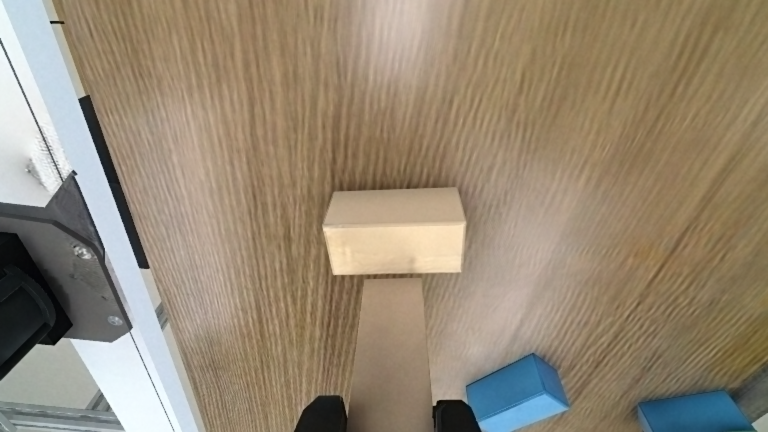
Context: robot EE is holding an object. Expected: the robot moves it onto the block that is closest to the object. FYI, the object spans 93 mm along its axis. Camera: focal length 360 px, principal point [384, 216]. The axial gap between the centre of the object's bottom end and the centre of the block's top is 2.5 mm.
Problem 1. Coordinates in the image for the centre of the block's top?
[395, 251]
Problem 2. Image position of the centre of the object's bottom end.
[393, 293]
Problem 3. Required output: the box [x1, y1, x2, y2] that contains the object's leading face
[364, 276, 422, 310]
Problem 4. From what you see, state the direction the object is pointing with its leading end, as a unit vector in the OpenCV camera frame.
[0.04, -0.42, 0.91]
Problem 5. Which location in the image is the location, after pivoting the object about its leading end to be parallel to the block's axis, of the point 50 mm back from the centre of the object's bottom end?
[391, 393]
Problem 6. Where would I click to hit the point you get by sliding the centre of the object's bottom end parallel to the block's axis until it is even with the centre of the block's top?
[393, 290]
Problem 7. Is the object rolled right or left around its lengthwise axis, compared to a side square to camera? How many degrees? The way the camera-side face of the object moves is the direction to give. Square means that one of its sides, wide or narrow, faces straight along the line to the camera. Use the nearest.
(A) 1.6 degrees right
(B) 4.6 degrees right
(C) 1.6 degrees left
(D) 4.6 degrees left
D
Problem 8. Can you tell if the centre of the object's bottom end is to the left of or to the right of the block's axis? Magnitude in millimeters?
Left, 0.2 mm
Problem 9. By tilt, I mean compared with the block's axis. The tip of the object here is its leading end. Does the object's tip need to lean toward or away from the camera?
It needs to lean toward the camera.
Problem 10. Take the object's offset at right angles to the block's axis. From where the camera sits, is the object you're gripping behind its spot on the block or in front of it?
Behind
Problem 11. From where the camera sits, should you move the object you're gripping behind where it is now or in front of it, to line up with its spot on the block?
In front
